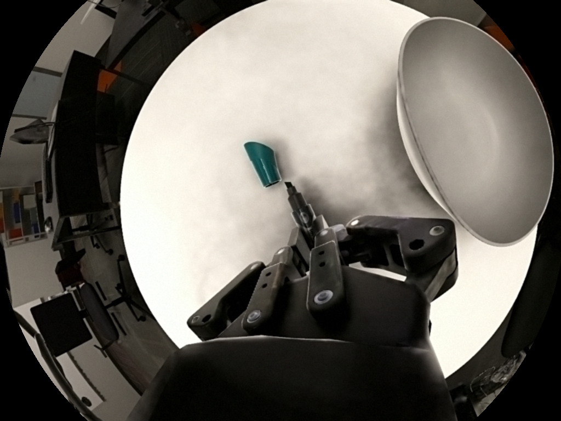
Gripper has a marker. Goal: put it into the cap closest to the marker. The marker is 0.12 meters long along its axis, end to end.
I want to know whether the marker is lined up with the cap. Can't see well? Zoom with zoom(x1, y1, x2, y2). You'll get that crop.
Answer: zoom(230, 120, 330, 220)
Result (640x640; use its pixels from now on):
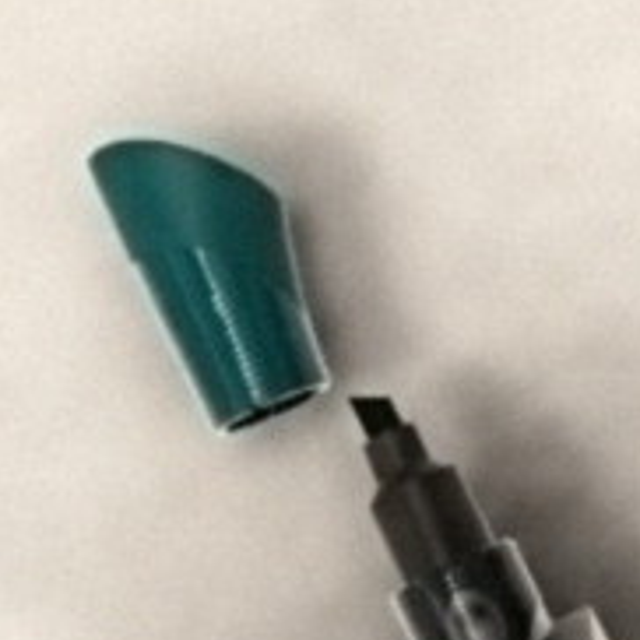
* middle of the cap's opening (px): [273, 409]
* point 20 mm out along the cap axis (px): [335, 552]
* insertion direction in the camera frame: [-0.40, -0.92, -0.02]
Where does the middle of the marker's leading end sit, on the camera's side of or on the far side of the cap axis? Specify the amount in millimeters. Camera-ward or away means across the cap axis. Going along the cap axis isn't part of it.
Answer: Hard to tell from this view: somewhere between 11.0 mm to the camera's side and 5.0 mm to the far side. I'd look again from closer, or from another side.
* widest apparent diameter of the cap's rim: 106 px
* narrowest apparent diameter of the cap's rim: 12 px
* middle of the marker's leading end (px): [360, 394]
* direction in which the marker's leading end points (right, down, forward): [-0.42, -0.90, 0.08]
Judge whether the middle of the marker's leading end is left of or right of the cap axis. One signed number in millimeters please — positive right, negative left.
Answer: 10.8
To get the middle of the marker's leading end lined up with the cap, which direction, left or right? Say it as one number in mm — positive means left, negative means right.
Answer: 10.8
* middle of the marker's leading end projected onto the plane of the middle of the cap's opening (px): [349, 370]
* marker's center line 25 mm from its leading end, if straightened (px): [440, 579]
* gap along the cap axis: 3.3 mm
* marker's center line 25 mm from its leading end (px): [448, 576]
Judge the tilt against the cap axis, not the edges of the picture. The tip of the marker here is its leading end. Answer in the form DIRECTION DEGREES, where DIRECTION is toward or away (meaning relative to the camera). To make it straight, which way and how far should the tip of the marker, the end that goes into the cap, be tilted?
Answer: toward 6
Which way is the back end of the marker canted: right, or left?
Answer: It's canted right.
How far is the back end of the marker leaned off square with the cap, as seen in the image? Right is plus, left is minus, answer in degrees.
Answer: 2°
